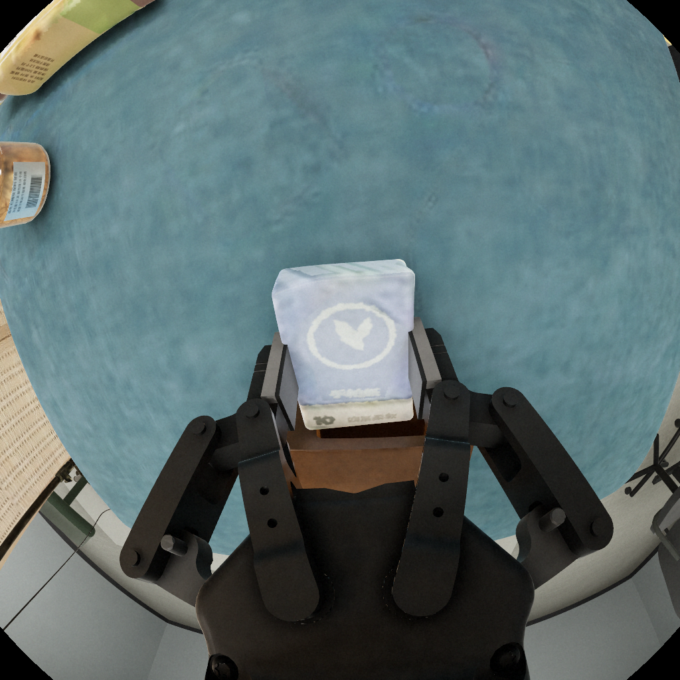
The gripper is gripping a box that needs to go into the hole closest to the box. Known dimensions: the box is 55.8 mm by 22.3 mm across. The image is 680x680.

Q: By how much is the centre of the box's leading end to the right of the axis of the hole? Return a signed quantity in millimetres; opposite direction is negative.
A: -8.0
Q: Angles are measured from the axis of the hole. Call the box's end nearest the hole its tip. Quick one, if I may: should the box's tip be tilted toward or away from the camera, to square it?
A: Toward
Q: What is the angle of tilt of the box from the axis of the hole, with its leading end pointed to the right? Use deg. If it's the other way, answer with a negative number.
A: 3
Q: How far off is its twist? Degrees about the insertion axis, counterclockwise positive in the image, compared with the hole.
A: +2
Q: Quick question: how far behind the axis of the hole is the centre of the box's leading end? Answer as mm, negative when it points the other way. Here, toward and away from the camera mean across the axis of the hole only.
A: 2.2
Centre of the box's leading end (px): (357, 412)
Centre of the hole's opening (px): (373, 421)
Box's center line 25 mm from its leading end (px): (352, 374)
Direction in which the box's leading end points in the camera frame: [0.12, 0.85, 0.51]
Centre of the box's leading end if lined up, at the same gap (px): (373, 415)
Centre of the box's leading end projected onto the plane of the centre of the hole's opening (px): (357, 418)
